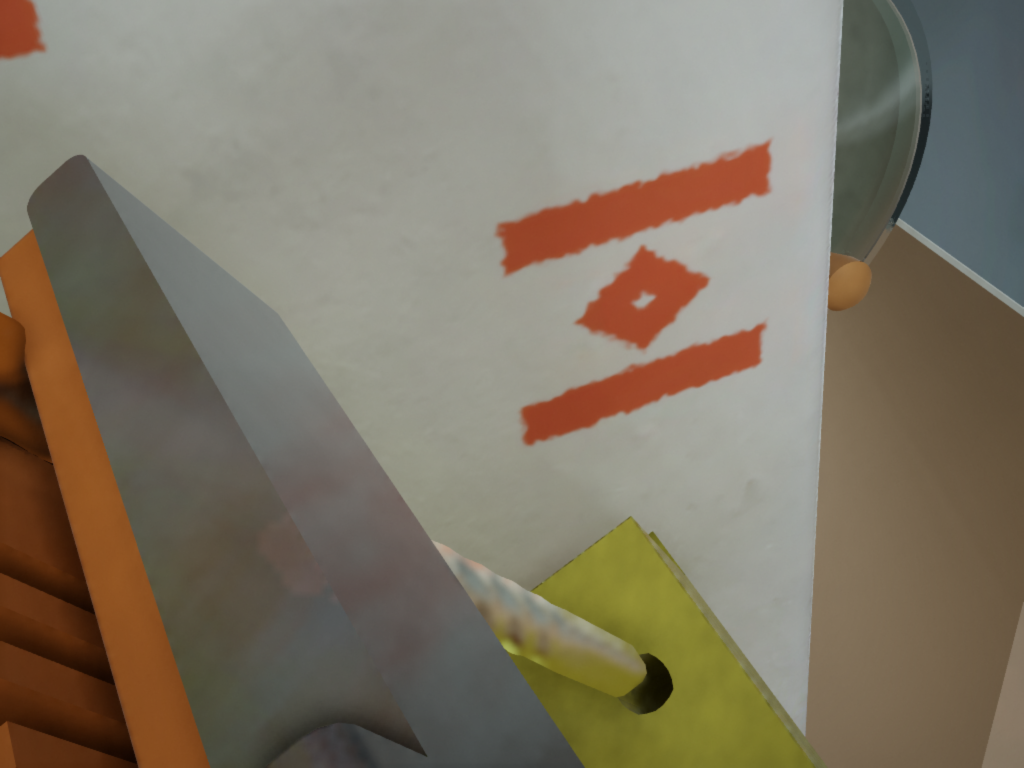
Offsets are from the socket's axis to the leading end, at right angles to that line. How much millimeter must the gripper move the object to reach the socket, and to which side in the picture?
2.0 mm to the left
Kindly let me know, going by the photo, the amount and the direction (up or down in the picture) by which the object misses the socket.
Down, 1.1 mm
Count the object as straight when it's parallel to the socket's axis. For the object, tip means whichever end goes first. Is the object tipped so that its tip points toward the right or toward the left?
Its tip points toward the right.
